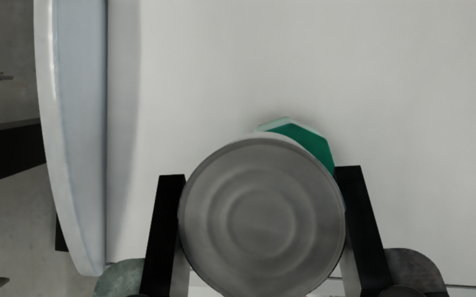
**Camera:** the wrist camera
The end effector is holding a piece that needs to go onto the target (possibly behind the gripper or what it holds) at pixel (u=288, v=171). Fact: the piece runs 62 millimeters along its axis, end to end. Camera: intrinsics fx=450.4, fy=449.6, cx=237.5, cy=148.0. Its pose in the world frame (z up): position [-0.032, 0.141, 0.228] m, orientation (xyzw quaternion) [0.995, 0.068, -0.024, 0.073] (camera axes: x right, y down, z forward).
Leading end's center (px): [264, 186]
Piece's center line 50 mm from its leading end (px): [261, 213]
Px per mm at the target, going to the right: 2.4
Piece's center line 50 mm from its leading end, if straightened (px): [263, 226]
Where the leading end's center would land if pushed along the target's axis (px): [264, 178]
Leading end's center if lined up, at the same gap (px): [290, 179]

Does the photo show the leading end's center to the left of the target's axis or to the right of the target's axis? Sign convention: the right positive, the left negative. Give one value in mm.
-10

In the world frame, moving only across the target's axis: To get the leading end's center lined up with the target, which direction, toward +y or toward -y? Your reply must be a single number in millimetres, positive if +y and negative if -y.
4

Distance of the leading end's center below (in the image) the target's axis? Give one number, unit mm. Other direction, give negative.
3

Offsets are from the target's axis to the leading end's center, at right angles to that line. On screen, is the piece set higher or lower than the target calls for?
lower

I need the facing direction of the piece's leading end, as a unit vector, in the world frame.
[0.02, -0.07, -1.00]

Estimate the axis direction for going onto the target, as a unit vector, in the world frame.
[0.00, 0.00, -1.00]

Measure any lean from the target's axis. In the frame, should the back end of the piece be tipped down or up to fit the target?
down

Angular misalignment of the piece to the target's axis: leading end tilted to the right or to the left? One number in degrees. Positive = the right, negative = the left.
1

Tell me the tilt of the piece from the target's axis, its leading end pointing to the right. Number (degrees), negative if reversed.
1
